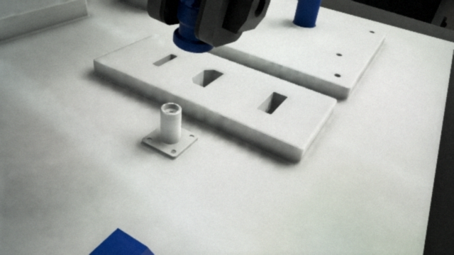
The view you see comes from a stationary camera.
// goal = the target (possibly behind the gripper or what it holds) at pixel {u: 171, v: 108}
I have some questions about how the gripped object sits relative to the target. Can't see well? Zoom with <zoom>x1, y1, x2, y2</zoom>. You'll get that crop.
<zoom>150, 0, 320, 170</zoom>
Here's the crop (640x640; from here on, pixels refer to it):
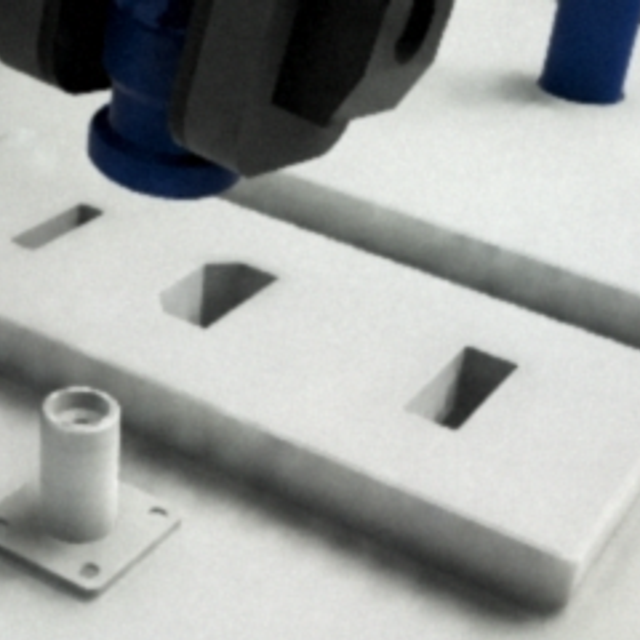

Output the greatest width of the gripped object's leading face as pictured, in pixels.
157 px

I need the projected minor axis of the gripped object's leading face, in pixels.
72 px

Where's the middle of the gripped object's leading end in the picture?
(164, 163)

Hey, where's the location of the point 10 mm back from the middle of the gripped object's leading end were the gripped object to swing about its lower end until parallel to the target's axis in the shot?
(170, 55)

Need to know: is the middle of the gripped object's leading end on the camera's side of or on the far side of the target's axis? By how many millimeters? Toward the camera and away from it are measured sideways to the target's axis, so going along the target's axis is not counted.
camera's side, 2.0 mm

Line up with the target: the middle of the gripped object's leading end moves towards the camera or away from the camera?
away

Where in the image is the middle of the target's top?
(80, 407)

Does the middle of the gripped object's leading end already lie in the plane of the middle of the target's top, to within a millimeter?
no

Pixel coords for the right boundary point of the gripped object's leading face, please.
(241, 173)

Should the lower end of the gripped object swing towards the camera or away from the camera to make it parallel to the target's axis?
towards

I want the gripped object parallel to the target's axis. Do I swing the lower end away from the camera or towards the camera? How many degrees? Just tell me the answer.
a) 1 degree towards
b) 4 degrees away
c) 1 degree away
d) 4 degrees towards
d

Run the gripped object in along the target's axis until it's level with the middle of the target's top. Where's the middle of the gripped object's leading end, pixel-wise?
(150, 420)
